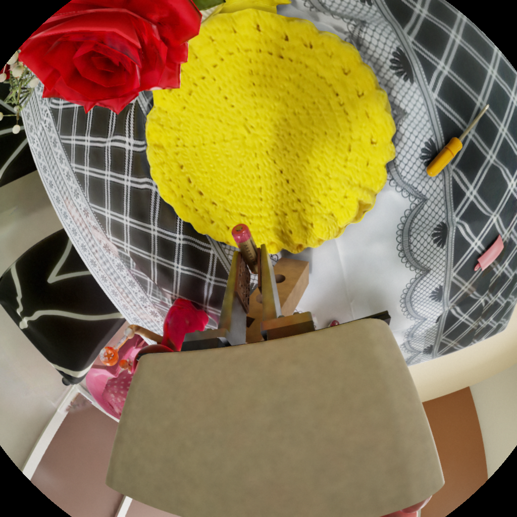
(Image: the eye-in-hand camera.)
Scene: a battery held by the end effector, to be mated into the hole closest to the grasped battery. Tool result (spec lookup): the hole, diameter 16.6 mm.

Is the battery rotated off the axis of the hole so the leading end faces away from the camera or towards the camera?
away

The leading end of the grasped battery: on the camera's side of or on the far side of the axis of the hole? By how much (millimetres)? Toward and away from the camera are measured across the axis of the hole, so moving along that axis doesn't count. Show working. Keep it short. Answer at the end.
Leading end at [258, 268], hole at [263, 297]
Gap along the axis ≈ 35.6 mm
Pushed straight in, it lands at [262, 298]
Its miss has a component of 0.4 px towards the camera
Scale that way ≈ 0.65 px/mm
Offset = 0.4 / 0.65 = 0.6 mm
Final answer: 0.6 mm to the camera's side

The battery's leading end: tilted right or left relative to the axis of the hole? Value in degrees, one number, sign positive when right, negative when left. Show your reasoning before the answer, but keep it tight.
Leading end at [258, 268]
50 mm back along its center line: [238, 227]
If it were straight, that would be at [250, 216]
The difference has a component of 12.9 px left
At about 1.3 px/mm, that's 12.9 / 1.3 = 9.9 mm
Its tail end leans asin(9.9 / 50) = 11° that way, so its leading end points right
Final answer: 11

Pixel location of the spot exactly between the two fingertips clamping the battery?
[254, 260]

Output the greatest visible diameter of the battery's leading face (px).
15

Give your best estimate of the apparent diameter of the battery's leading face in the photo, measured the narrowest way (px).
11

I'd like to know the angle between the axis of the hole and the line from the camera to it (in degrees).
50

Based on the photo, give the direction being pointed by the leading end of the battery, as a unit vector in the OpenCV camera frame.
[0.29, 0.64, 0.71]
